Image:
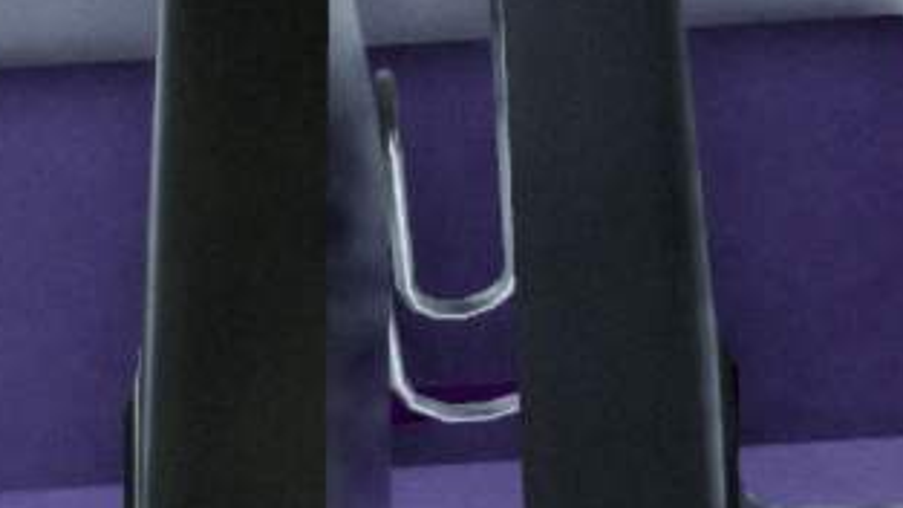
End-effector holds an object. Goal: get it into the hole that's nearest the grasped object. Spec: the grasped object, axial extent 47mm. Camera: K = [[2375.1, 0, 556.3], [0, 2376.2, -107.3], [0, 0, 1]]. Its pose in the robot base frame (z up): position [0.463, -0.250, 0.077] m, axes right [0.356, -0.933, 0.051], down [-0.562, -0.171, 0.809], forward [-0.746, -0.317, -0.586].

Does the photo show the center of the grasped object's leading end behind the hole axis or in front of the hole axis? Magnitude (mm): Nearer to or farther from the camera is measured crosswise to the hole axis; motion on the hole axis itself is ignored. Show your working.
Leading end at (487, 417), hole at (445, 403)
Gap along the axis ≈ 1.0 mm
Pushed straight in, it lands at (488, 424)
Its miss has a component of 28.0 px toward the viewer
Scale that way ≈ 17.26 px/mm
Offset = 28.0 / 17.26 = 1.6 mm
Final answer: 1.6 mm in front

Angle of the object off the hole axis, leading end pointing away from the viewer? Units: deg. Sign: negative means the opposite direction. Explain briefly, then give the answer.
Leading end at (487, 417)
30 mm back along its center line: (445, 29)
If it were straight, that would be at (450, 137)
The difference has a component of 114.5 px away from the viewer
At about 19.29 px/mm, that's 114.5 / 19.29 = 5.9 mm
Its tail end leans asin(5.9 / 30) = 11° that way, so its leading end points toward the viewer
Final answer: -11

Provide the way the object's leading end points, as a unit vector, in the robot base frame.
[-0.90, -0.38, 0.20]

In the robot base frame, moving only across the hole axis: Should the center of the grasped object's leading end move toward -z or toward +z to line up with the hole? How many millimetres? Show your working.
Move to the right ≈ -2.1 mm, along [0.38, -0.92, -0.11]
Move away from the viewer ≈ 1.6 mm, along [-0.04, 0.10, -0.99]
z: -2.1 × -0.11 + 1.6 × -0.99 = -1.4 mm
Final answer: 1.4 mm -z

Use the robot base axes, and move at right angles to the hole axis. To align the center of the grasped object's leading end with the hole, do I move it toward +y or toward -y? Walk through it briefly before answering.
Move to the right ≈ -2.1 mm, along [0.38, -0.92, -0.11]
Move away from the viewer ≈ 1.6 mm, along [-0.04, 0.10, -0.99]
y: -2.1 × -0.92 + 1.6 × 0.1 = 2.1 mm
Final answer: +y

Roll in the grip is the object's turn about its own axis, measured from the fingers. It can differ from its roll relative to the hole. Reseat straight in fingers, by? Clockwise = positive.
+8°
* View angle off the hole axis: 24°
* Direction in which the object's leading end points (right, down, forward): [0.04, 0.73, 0.68]
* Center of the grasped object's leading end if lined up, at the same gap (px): (444, 396)
